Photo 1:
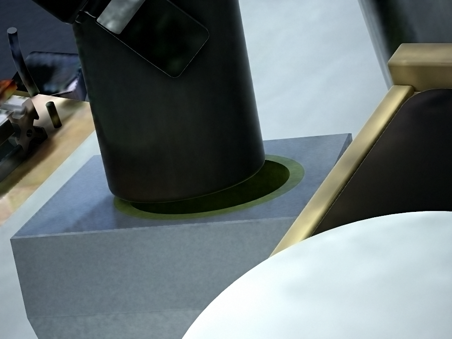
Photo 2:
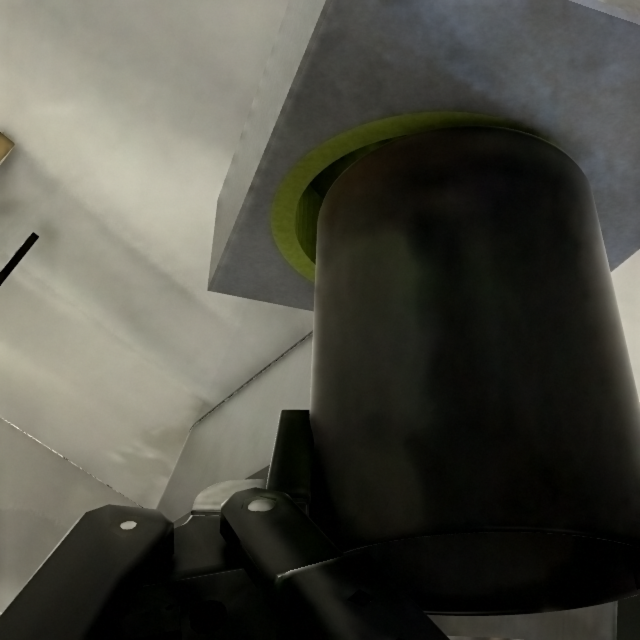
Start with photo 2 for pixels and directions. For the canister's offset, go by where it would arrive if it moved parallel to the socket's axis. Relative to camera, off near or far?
Near
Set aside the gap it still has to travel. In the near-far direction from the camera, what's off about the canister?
It's too near the camera.
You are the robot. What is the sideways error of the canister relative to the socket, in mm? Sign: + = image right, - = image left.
+6.4 mm
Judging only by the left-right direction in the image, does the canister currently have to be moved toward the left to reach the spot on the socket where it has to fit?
Yes
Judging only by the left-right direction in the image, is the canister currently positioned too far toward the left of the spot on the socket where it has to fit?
No
